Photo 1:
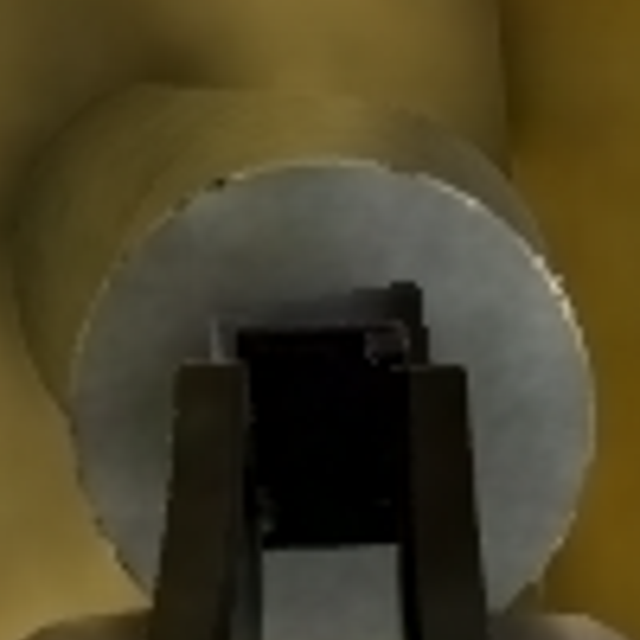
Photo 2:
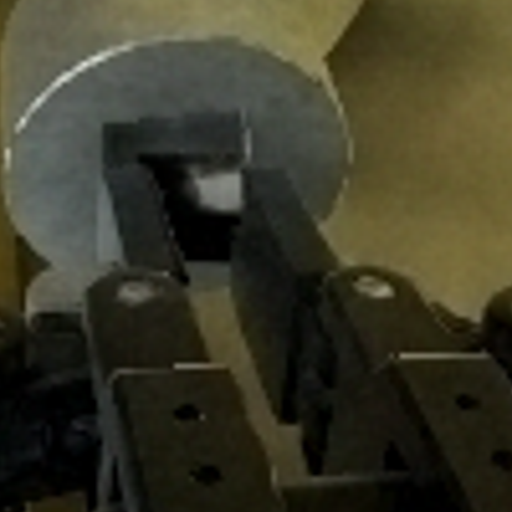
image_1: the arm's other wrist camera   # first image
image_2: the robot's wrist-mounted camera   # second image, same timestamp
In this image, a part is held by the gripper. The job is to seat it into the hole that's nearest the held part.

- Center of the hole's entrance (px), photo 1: (329, 419)
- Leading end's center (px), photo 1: (319, 420)
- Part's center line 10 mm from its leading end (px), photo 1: (319, 470)
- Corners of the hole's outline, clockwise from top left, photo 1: (200, 314), (418, 280), (459, 524), (244, 556)
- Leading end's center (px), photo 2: (188, 206)
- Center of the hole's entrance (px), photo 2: (179, 180)
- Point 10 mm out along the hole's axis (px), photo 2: (187, 226)
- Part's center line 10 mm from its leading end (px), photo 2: (195, 250)
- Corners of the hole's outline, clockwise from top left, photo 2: (99, 124), (251, 108), (250, 232), (112, 246)
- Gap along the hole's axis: 4.1 mm
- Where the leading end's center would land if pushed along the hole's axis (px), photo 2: (184, 188)
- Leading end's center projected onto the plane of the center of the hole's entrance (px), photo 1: (320, 404)

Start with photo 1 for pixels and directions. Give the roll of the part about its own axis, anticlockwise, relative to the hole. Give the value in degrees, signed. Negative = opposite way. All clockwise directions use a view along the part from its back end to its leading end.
-8.8

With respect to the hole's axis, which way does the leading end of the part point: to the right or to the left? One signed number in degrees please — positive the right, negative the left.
-1.6

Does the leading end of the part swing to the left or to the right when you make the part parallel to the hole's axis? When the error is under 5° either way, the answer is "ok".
ok

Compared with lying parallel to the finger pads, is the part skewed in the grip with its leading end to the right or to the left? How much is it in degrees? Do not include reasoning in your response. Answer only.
Left, 1.9°

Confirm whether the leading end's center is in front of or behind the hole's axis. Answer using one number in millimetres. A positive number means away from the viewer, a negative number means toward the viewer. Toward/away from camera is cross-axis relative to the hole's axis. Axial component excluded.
-1.5

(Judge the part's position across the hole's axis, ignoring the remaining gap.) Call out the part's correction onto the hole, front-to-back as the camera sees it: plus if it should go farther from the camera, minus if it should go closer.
+1.5 mm

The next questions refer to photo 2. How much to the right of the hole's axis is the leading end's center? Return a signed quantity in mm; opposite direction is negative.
0.6
